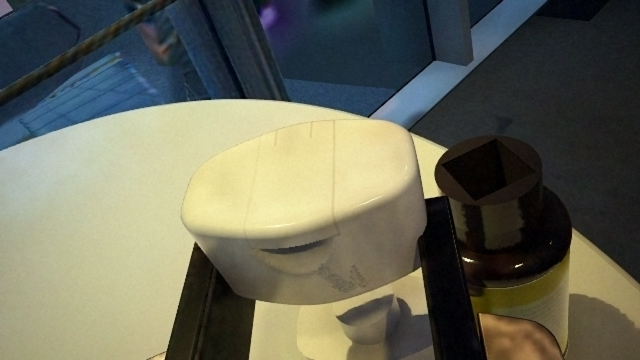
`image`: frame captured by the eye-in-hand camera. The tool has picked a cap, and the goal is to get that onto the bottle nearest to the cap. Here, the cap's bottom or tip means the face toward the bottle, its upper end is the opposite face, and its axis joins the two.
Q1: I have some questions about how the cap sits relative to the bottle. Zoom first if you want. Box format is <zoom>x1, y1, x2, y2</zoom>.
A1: <zoom>140, 20, 480, 360</zoom>
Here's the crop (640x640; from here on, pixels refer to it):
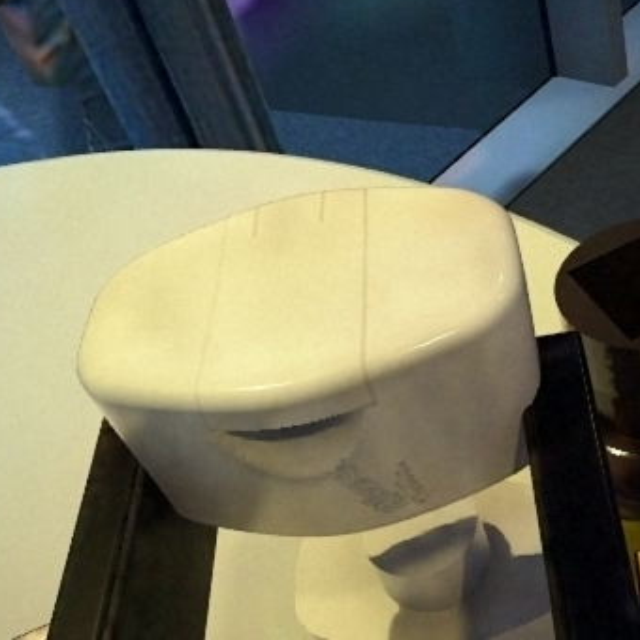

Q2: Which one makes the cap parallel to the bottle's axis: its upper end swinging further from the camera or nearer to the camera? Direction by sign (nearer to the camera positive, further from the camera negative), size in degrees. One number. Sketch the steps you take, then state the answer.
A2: Bottom at (349, 422)
20 mm back along its center line: (296, 304)
If it were straight, that would be at (292, 301)
The difference has a component of 4.8 px nearer to the camera
At about 5.98 px/mm, that's 4.8 / 5.98 = 0.8 mm
Its upper end leans asin(0.8 / 20) = 2° that way, so its bottom points further from the camera
Answer: -2

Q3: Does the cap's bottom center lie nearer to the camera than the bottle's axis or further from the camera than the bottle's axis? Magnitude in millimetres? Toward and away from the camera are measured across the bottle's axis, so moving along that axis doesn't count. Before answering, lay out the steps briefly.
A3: Bottom at (349, 422), bottle at (417, 522)
Gap along the axis ≈ 35.5 mm
Pushed straight on, it lands at (423, 581)
Its miss has a component of 56.6 px nearer to the camera
Scale that way ≈ 5.83 px/mm
Offset = 56.6 / 5.83 = 9.7 mm
Answer: 9.7 mm nearer
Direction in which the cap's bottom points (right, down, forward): [0.28, 0.70, 0.66]
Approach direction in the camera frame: [0.30, 0.71, 0.63]
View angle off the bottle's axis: 37°
